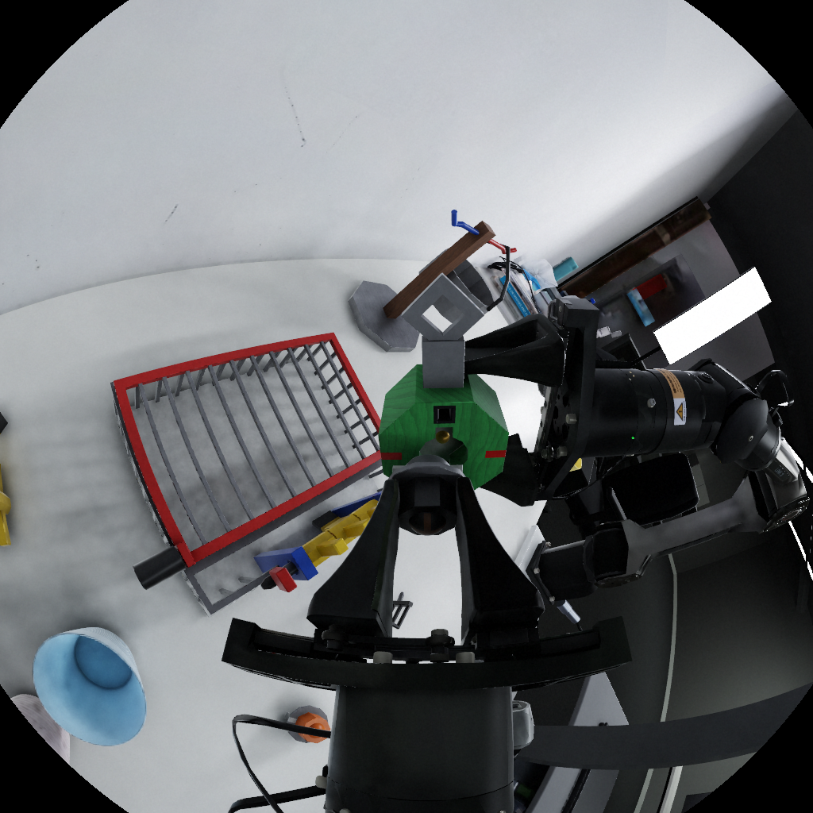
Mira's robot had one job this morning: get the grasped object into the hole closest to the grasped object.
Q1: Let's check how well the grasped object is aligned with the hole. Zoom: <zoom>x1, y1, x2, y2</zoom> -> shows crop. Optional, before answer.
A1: <zoom>350, 390, 520, 560</zoom>
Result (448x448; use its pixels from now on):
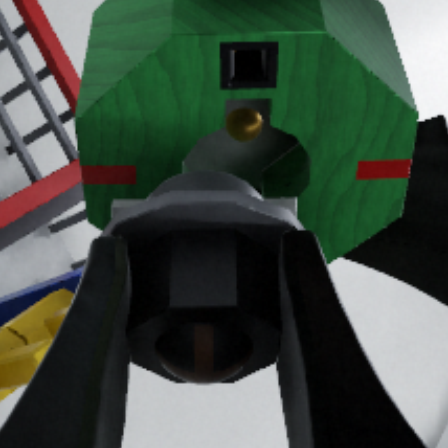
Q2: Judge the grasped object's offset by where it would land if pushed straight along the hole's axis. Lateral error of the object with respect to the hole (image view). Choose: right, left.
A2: Left
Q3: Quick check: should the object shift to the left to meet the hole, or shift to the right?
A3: It should shift to the right.
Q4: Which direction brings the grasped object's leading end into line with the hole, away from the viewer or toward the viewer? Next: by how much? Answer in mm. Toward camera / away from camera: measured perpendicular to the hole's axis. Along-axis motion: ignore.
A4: toward, 2 mm
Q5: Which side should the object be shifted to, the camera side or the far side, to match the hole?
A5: The camera side, 2 mm.
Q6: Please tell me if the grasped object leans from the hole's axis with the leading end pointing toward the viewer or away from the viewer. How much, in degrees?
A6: toward, 6°
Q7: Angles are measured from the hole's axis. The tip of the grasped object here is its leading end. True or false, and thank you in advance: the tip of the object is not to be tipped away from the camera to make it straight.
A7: False
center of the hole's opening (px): (247, 172)
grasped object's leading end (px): (204, 205)
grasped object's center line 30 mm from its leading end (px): (204, 338)
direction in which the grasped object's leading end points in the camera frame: [0.04, -0.64, 0.77]
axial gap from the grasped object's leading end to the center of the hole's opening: 7 mm
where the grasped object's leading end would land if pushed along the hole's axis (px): (204, 181)
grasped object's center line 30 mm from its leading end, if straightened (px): (204, 328)
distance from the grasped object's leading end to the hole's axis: 9 mm
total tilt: 6°
